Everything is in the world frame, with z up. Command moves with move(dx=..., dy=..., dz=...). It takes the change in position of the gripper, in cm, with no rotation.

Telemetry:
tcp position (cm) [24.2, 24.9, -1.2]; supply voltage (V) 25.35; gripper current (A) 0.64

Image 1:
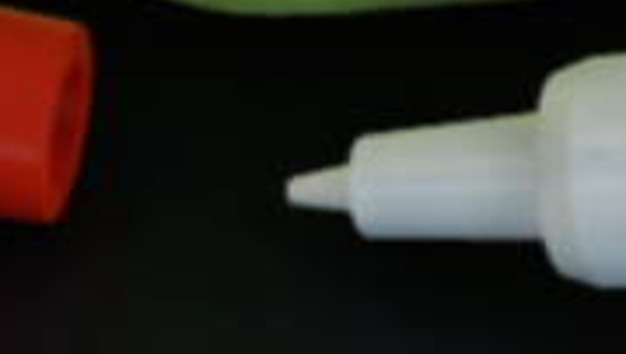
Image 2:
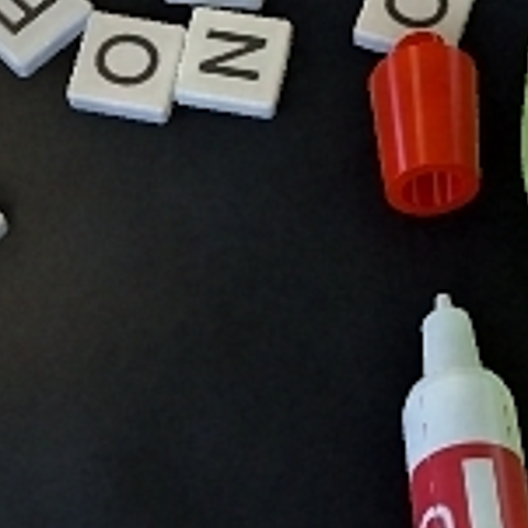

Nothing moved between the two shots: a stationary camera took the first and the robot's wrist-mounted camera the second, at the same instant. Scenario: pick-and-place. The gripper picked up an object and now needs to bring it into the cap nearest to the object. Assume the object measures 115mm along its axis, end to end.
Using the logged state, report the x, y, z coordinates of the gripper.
[24.2, 24.9, -1.2]
